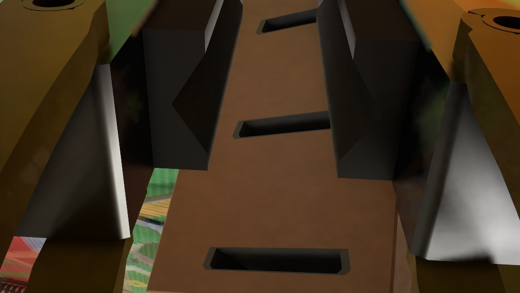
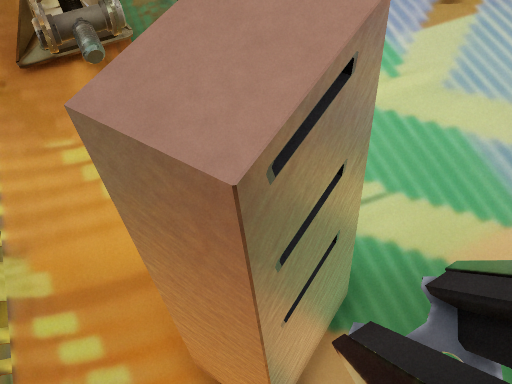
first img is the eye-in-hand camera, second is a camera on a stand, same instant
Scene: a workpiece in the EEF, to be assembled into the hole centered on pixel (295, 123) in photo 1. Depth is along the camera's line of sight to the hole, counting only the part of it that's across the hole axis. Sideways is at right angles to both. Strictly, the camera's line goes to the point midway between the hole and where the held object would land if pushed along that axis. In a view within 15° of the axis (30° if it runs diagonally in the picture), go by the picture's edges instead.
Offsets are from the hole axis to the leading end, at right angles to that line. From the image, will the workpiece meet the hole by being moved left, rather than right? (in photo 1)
Yes
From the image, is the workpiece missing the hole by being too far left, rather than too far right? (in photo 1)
No
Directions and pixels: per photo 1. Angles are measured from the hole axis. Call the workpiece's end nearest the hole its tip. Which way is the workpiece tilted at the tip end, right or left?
Left
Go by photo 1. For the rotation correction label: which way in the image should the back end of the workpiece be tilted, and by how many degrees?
Left, 29°
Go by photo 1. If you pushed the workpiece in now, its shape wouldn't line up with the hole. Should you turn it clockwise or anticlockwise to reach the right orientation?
Turn it clockwise.
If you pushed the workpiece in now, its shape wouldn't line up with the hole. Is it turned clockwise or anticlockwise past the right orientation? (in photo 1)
It's turned anticlockwise past it.
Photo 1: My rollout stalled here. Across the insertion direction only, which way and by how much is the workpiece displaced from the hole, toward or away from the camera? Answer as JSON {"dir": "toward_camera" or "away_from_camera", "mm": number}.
{"dir": "away_from_camera", "mm": 10.3}
